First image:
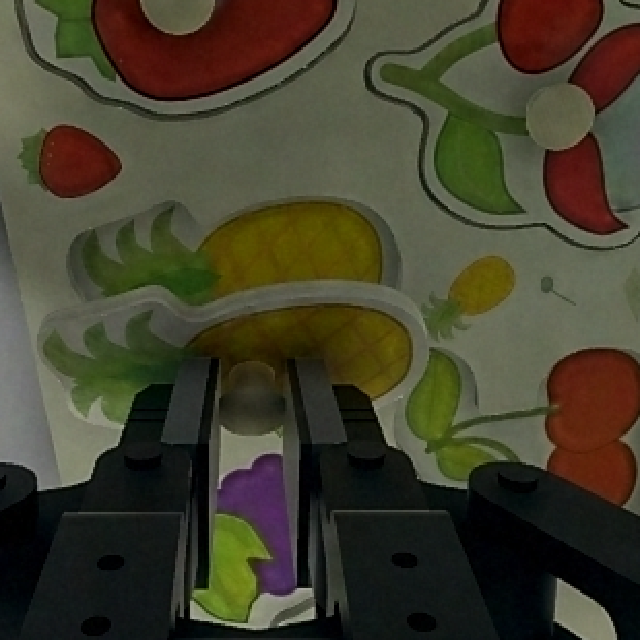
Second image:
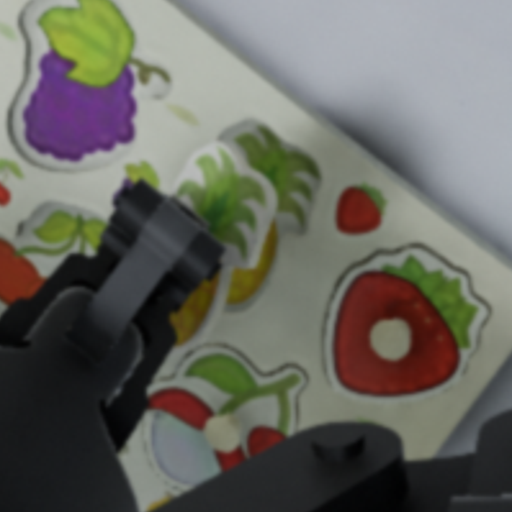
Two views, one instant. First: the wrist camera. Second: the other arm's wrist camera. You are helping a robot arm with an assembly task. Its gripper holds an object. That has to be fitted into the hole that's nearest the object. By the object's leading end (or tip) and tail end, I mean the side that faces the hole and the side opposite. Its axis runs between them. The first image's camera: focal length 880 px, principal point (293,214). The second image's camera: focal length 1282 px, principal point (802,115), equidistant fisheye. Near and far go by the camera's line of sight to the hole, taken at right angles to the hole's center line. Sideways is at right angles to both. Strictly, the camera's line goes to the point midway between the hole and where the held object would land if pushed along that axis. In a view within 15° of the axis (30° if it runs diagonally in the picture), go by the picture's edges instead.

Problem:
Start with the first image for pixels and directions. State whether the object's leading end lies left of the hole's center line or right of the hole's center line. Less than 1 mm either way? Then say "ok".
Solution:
ok
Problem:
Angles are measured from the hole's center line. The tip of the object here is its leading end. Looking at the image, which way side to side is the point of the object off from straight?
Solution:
Right
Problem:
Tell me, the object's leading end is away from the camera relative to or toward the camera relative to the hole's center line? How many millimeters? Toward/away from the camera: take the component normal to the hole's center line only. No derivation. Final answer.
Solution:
toward, 2.0 mm
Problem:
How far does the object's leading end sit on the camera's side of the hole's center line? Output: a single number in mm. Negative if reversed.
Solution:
2.0
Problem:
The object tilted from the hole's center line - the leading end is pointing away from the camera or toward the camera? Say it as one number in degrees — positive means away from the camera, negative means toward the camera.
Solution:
-23
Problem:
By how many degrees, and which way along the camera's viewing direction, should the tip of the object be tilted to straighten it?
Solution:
23° away from the camera
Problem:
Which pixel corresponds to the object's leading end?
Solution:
(239,349)
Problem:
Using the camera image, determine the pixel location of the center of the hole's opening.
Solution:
(239,287)
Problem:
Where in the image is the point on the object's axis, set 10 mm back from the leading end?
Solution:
(238,396)
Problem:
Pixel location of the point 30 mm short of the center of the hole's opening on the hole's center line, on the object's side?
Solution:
(240,360)
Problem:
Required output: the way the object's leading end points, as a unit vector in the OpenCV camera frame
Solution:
[-0.03, -0.70, 0.71]
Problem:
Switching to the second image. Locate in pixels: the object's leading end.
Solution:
(201,254)
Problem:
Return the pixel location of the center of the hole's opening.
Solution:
(237,221)
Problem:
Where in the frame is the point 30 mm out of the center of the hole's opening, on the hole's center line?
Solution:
(195,250)
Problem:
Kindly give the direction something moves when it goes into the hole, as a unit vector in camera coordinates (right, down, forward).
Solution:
[0.02, -0.22, 0.98]
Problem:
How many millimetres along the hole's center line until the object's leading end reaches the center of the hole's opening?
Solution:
29.4 mm
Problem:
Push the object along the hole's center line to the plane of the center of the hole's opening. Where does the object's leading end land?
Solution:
(242,224)
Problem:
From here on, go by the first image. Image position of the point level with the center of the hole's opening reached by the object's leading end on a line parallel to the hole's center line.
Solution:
(237,279)
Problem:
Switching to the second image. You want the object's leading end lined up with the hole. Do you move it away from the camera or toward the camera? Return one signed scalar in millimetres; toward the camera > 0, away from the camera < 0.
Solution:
-0.8
